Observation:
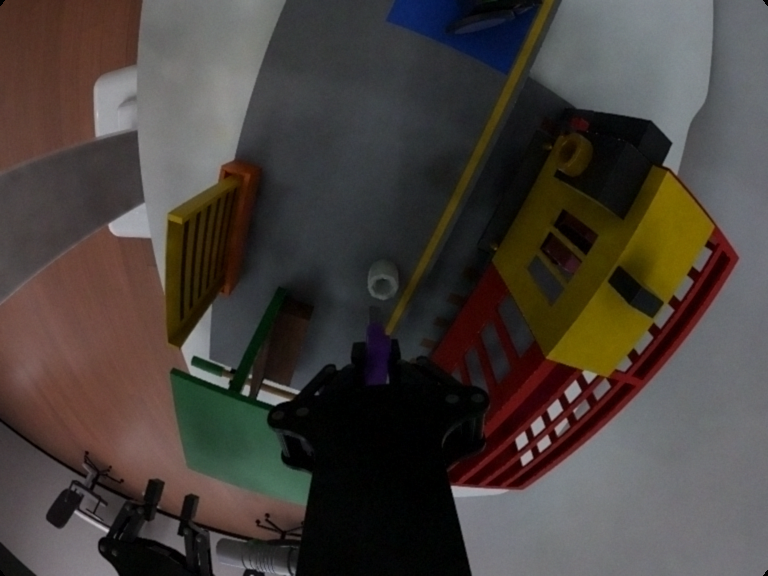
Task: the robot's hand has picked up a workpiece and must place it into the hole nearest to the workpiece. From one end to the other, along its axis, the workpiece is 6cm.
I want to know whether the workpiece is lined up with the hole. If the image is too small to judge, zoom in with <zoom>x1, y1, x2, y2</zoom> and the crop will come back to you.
<zoom>330, 240, 430, 340</zoom>
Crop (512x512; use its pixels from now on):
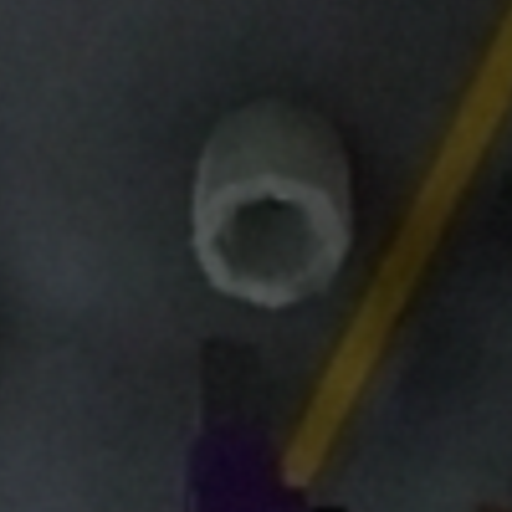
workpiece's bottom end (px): (227, 353)
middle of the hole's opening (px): (271, 241)
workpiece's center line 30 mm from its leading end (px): (233, 494)
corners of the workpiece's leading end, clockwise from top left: (204, 331), (255, 333), (251, 375), (201, 373)
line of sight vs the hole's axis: 31°
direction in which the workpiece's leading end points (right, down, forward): [-0.05, -0.50, 0.86]
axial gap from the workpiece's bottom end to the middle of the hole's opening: 28.1 mm
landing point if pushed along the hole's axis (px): (234, 245)

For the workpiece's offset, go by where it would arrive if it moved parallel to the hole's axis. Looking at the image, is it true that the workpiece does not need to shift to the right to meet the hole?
No

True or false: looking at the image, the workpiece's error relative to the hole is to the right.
False
